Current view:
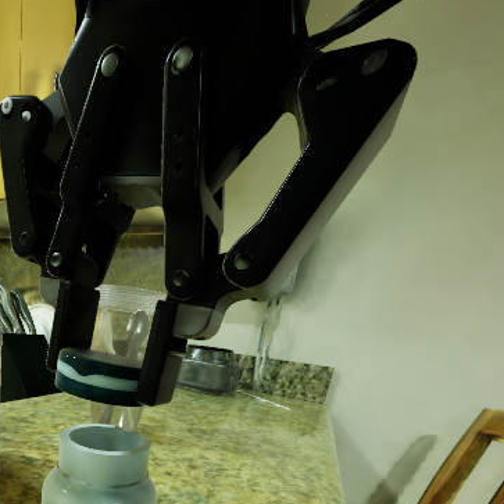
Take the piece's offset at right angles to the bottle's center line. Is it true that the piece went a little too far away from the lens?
Yes
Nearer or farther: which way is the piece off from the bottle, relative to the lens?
Farther
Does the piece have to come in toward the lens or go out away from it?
in
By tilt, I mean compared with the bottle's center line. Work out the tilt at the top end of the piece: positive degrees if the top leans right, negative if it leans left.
+5°
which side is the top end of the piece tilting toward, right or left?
right
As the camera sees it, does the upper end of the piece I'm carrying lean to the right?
Yes
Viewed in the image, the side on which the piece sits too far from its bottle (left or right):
Left
